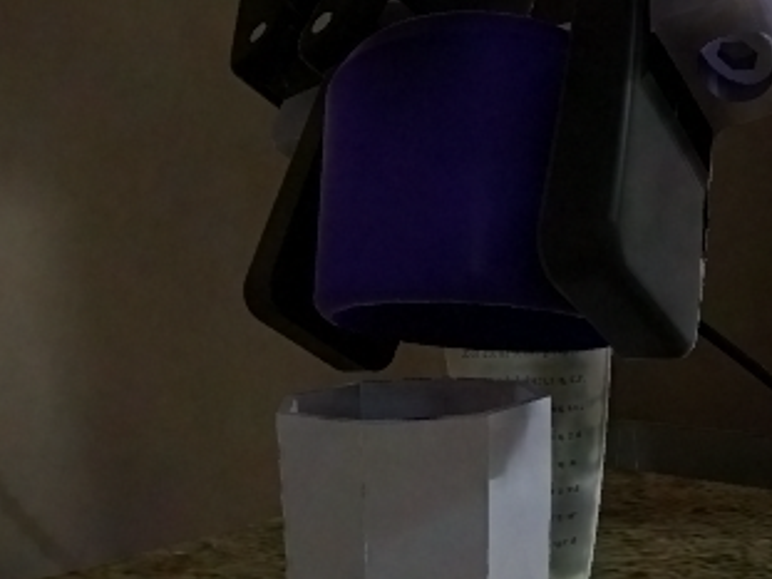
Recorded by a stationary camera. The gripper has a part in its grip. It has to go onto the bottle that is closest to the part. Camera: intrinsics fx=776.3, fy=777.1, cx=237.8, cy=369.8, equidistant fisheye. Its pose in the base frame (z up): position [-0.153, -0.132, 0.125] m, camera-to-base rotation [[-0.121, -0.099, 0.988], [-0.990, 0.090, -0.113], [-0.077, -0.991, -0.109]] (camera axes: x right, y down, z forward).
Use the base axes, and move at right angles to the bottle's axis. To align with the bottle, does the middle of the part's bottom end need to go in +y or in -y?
+y

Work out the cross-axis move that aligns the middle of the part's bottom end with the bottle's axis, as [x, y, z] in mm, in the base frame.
[3.5, 7.0, 0.0]

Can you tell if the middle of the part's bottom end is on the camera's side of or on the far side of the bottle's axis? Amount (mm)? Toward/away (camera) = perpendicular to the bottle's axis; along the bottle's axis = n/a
0.7 mm to the camera's side

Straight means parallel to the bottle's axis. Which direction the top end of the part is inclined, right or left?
It is inclined to the right.

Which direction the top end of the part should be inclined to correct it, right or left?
It should be inclined to the left.

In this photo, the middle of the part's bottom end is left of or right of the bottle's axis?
right

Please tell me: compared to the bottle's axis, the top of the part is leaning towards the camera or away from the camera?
away
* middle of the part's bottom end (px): [477, 332]
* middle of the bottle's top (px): [410, 396]
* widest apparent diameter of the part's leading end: 328 px
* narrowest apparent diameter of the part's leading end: 48 px
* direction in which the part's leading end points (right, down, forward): [-0.09, 0.99, -0.07]
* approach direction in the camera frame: [0.08, 0.99, 0.11]
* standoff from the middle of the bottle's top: 6.7 mm
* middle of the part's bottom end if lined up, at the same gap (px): [407, 336]
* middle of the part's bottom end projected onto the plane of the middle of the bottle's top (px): [480, 394]
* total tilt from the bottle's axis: 14 deg
